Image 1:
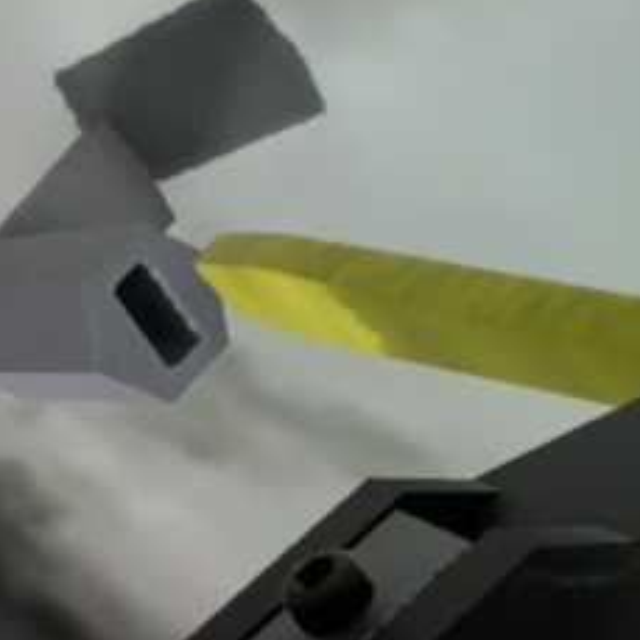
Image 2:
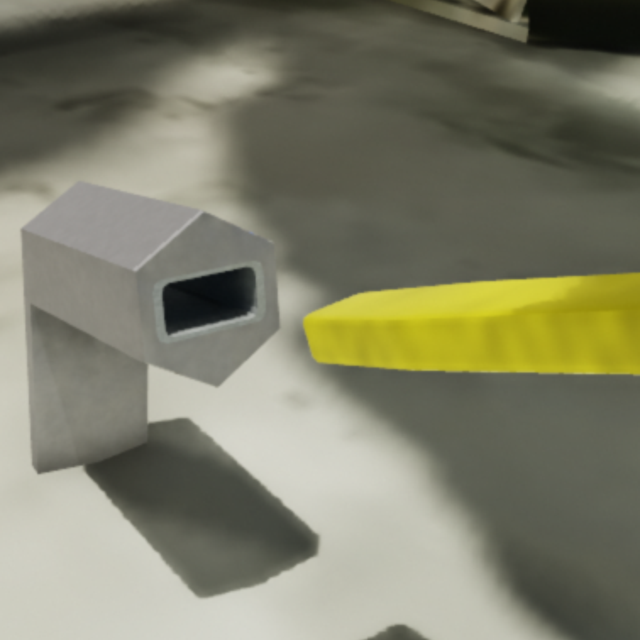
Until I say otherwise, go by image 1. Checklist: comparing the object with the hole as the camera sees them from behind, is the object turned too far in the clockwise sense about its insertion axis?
No
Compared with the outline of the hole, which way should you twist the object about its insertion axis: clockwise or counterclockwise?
Twist it clockwise.
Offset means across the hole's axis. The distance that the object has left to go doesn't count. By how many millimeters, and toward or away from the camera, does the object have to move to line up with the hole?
3.0 mm away from the camera.
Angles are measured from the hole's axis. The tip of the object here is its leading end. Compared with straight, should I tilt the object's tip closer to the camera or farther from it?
Closer to the camera.
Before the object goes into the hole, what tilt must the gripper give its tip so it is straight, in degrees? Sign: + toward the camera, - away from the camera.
+10.4°
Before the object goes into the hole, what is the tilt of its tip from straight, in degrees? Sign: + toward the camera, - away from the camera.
-10.4°
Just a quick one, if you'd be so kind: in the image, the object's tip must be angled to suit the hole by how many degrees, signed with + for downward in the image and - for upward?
+6.9°
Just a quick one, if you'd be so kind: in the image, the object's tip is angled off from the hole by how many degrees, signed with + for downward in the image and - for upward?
-6.9°
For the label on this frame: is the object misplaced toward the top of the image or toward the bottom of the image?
Top
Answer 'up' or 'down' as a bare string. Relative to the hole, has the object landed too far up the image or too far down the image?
up
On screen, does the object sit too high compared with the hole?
Yes
